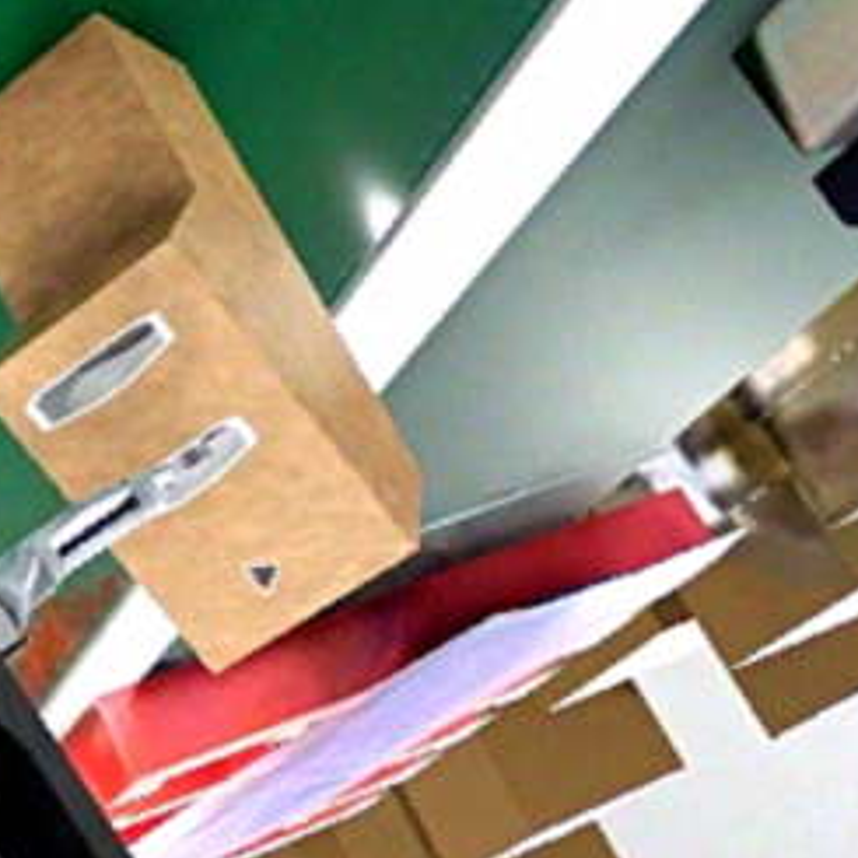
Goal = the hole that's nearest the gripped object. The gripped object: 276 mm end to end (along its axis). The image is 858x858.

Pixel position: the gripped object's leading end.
(158, 485)
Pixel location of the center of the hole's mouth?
(182, 476)
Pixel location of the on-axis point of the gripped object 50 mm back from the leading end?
(65, 540)
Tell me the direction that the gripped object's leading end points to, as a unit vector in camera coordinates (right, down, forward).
[0.32, -0.12, 0.94]
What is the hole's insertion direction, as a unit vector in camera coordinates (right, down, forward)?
[0.24, -0.36, 0.90]
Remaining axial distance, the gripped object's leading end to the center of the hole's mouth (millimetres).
10 mm
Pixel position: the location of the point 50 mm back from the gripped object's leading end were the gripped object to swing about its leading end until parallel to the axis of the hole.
(97, 637)
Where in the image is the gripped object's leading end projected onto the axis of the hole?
(173, 500)
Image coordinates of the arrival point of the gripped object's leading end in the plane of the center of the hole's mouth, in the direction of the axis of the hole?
(168, 461)
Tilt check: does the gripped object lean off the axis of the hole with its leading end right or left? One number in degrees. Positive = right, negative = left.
9
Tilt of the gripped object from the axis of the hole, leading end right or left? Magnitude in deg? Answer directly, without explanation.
Right, 9°
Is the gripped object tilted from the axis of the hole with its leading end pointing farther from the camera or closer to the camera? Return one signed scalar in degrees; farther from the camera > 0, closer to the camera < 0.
12
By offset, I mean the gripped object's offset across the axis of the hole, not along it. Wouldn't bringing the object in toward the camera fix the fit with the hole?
No
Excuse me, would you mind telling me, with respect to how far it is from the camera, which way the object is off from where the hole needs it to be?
Too near the camera
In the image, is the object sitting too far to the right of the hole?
No
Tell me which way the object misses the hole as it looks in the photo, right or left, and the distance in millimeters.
Left, 3 millimeters
